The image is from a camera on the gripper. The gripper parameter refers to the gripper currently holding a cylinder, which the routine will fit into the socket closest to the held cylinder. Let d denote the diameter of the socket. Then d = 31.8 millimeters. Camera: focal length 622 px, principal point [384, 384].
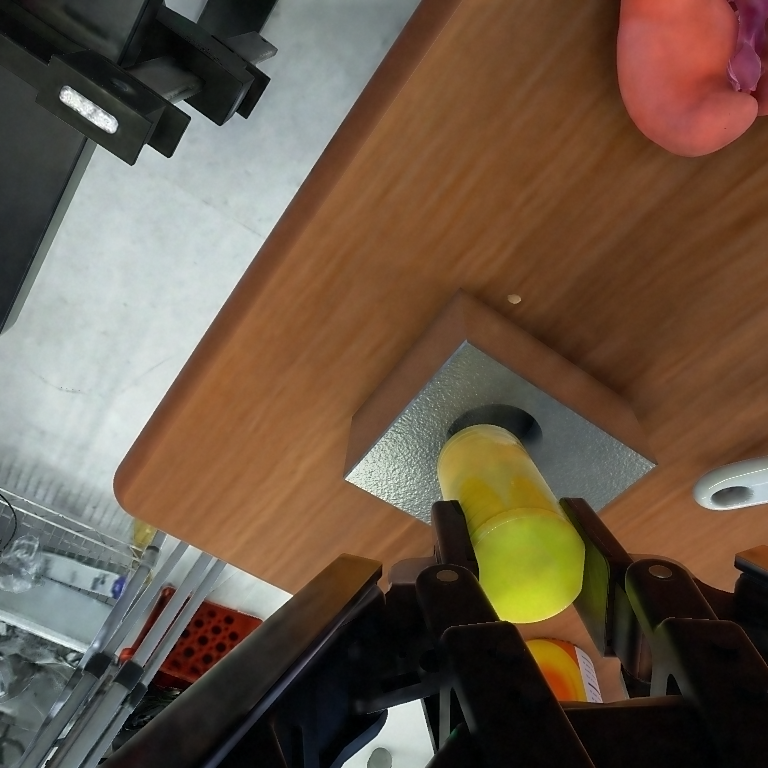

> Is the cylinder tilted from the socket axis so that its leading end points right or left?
Left
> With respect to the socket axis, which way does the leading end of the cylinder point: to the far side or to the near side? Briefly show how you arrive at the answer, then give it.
If it were straight, the cylinder would be seen about 41° from end-on
It's seen about 26° from end-on
Its back end leans 41 - 26 = 15° to the near side, so its leading end points to the far side
=> Far side
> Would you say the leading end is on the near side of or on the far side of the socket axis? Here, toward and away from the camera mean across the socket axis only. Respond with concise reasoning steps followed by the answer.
Leading end at [481, 466], socket at [493, 443]
Gap along the axis ≈ 5.4 mm
Pushed straight in, it lands at [480, 455]
Its miss has a component of 10.1 px to the far side
Scale that way ≈ 2.35 px/mm
Offset = 10.1 / 2.35 = 4.3 mm
=> Far side
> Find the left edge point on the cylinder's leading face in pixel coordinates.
[437, 473]
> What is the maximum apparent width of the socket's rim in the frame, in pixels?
98 px
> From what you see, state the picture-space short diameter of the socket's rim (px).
76 px
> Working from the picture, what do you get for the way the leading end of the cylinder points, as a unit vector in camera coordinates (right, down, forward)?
[-0.03, -0.28, 0.96]
